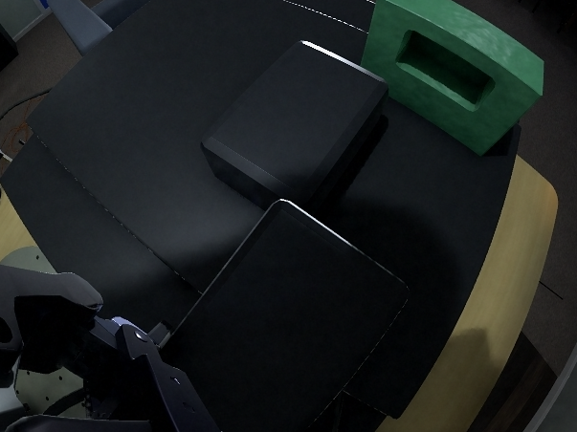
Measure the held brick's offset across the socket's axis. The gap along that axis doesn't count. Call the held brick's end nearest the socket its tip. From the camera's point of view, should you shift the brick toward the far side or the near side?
The far side
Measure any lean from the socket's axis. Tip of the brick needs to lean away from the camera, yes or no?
Yes
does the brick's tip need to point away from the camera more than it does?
yes
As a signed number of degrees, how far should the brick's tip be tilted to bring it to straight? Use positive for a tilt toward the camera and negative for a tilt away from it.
-5°
